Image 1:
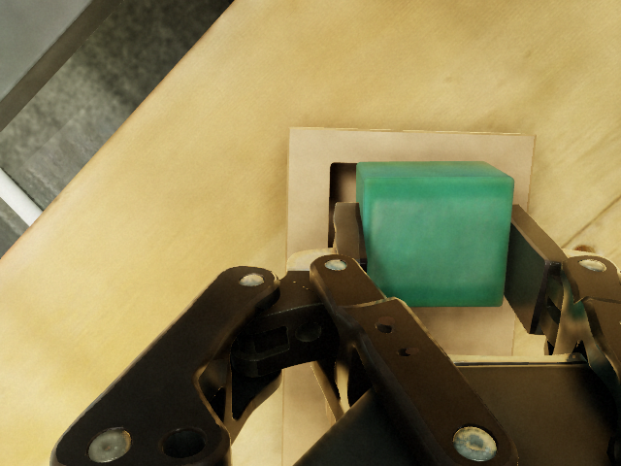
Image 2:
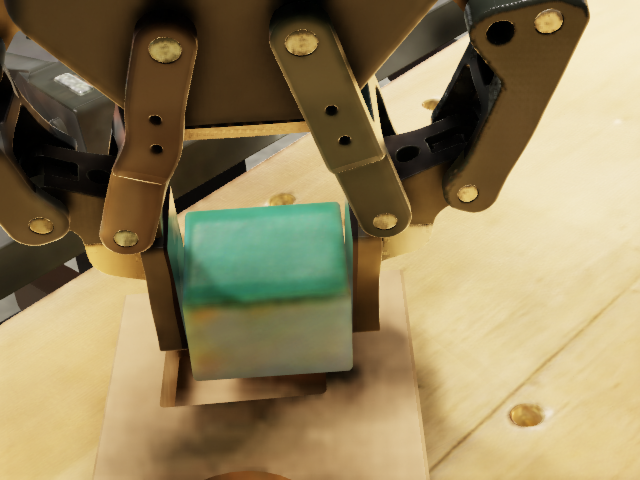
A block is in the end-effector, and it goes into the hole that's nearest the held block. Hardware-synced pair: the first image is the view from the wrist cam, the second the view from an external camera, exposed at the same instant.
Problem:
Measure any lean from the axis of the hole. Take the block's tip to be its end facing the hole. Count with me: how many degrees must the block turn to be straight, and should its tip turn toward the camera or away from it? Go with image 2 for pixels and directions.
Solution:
5.4 degrees, toward the camera.

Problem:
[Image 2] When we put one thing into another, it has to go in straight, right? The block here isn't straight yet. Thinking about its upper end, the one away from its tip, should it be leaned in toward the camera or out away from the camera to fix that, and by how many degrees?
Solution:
Out away from the camera, 5.4 degrees.

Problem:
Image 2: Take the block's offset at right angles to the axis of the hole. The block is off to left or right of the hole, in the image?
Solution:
Right

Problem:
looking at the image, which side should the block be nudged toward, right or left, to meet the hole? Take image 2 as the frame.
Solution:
left

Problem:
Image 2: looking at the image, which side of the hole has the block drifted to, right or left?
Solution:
right

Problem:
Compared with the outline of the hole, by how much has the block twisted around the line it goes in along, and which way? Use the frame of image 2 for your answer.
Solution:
Anticlockwise, 1.7°.

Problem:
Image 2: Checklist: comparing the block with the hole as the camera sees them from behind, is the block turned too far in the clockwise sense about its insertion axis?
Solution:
No

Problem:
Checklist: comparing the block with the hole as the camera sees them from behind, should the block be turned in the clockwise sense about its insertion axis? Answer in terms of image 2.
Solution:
Yes

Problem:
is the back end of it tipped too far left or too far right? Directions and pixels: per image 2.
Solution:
right

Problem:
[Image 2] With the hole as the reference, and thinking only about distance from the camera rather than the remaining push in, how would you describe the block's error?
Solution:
Further from the camera than the target
